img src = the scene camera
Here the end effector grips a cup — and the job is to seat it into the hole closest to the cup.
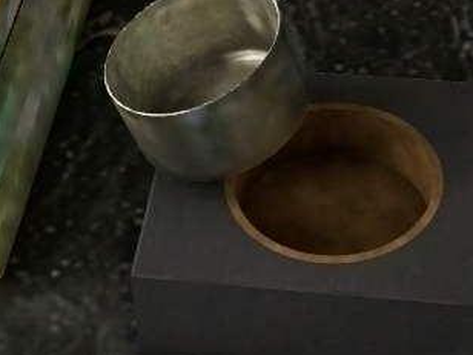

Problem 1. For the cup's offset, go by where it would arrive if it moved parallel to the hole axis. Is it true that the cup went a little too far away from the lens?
Yes
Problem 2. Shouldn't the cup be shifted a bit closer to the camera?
Yes
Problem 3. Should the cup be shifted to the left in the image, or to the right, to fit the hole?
It should be shifted to the right.
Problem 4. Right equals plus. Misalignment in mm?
-23.5 mm
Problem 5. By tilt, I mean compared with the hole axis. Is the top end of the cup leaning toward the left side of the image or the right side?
Left side
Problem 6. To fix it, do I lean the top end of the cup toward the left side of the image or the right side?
Right side
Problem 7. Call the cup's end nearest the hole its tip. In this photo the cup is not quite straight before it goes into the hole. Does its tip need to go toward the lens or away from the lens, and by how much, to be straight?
Away from the lens, 2°
